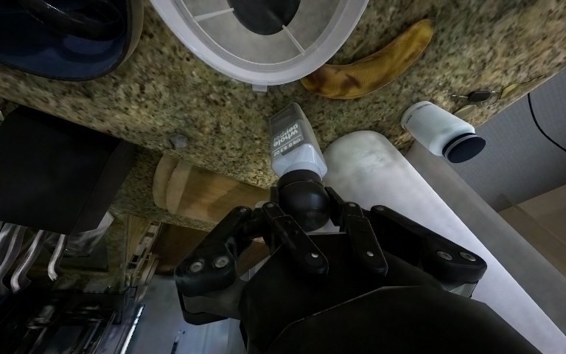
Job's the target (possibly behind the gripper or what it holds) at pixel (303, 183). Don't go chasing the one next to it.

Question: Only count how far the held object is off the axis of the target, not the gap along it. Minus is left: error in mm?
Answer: -4.5 mm

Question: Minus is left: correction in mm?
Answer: 4.5 mm

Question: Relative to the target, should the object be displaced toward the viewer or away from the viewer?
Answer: Away from the viewer

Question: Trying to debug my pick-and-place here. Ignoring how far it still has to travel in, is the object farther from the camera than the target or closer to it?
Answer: Closer

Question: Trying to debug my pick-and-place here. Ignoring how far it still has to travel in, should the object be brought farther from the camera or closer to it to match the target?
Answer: Farther
